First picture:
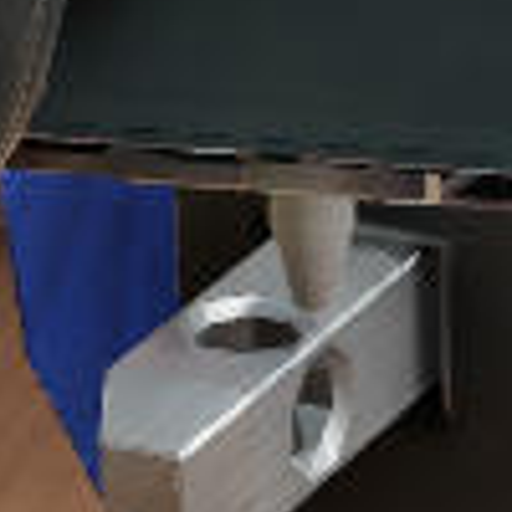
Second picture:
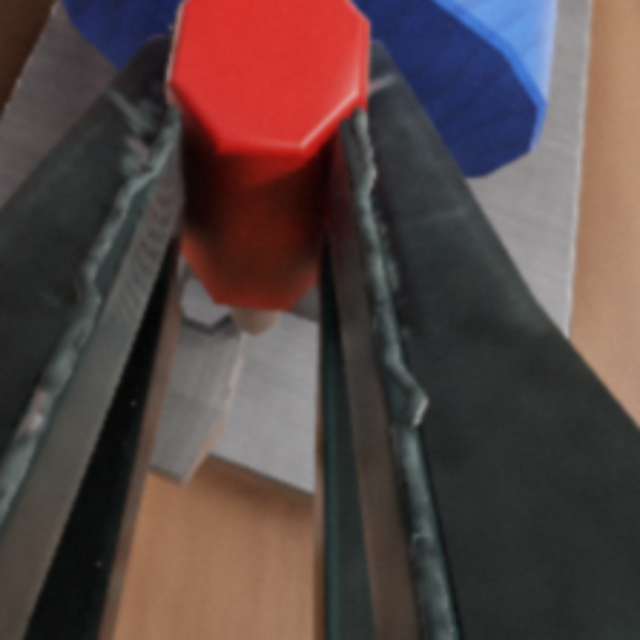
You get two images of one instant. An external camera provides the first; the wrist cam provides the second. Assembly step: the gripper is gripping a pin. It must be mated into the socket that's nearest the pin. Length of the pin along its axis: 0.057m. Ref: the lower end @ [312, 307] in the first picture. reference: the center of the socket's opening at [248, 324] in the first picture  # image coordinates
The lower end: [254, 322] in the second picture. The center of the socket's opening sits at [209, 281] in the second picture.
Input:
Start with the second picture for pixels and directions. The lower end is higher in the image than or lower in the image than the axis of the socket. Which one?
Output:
Lower
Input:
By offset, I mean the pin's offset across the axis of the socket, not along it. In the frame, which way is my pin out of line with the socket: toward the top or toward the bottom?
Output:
bottom
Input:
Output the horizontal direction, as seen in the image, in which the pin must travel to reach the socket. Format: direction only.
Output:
left
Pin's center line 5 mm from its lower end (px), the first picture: [312, 235]
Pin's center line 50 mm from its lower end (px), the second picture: [268, 91]
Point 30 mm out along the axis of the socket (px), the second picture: [204, 193]
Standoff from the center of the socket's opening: 3.4 mm
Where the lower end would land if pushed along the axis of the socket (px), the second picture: [253, 330]
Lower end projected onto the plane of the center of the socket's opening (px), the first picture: [313, 354]
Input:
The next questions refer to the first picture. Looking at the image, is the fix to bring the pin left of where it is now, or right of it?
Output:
The fix is to bring it left.
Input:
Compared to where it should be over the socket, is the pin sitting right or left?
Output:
right
